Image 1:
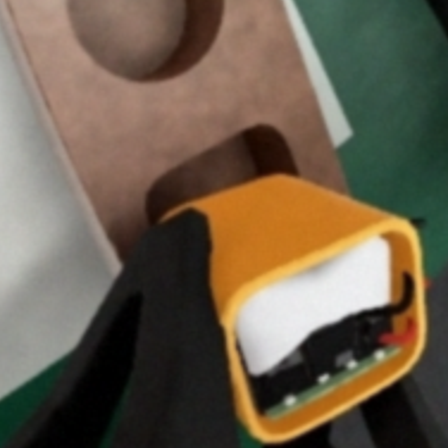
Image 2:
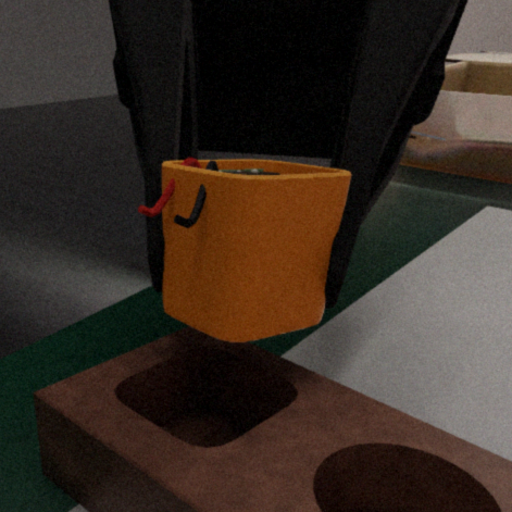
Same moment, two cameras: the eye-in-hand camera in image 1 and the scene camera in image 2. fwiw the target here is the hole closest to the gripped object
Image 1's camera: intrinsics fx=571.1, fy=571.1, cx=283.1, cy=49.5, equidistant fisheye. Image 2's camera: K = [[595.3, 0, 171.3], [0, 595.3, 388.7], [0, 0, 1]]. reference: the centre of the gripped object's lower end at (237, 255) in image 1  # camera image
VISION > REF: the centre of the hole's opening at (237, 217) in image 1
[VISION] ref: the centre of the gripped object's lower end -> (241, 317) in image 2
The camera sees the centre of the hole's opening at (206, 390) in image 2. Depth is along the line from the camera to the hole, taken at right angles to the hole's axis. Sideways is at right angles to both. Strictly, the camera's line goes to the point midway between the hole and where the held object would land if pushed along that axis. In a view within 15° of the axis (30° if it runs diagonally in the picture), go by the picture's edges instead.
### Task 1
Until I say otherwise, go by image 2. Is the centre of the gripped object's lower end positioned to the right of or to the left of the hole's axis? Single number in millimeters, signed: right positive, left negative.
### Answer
6.9
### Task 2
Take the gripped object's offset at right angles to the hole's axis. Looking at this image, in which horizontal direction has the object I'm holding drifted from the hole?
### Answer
To the right.
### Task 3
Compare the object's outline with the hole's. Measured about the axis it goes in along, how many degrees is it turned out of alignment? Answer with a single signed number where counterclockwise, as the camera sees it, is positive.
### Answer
-9 degrees
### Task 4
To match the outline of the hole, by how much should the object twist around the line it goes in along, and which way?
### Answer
Anticlockwise, 9°.
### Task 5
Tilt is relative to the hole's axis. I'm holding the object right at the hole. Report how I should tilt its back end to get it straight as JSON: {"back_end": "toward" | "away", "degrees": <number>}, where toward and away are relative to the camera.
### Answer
{"back_end": "toward", "degrees": 7}
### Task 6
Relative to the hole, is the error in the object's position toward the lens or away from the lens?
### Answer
Away from the lens
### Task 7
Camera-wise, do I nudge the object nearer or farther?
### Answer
nearer
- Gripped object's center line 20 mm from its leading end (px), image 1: (290, 299)
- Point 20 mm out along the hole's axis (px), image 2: (211, 316)
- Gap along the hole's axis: 17.0 mm
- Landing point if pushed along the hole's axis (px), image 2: (235, 378)
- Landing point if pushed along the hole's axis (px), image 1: (200, 235)
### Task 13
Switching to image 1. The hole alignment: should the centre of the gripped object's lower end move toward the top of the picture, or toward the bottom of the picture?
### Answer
Up
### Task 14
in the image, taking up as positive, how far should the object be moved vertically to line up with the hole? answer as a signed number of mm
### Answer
+7.2 mm
